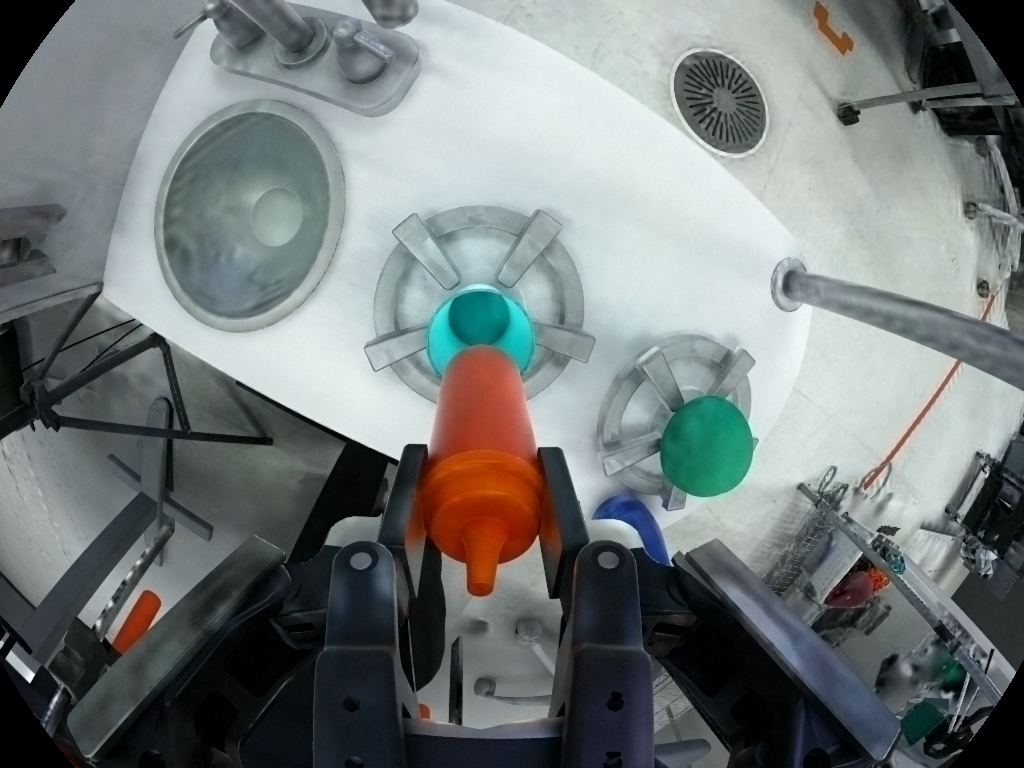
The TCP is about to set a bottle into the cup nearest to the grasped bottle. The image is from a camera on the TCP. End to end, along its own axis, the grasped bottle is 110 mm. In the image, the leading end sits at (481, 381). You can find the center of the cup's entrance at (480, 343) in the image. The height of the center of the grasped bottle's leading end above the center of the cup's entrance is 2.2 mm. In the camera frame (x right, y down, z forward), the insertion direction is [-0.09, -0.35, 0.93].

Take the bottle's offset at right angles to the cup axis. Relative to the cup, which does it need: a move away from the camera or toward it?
toward
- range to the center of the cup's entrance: 17.6 cm
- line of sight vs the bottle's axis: 20 degrees
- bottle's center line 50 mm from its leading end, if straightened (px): (484, 433)
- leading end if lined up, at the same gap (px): (480, 344)
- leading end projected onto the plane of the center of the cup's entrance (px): (481, 379)
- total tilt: 1 degree
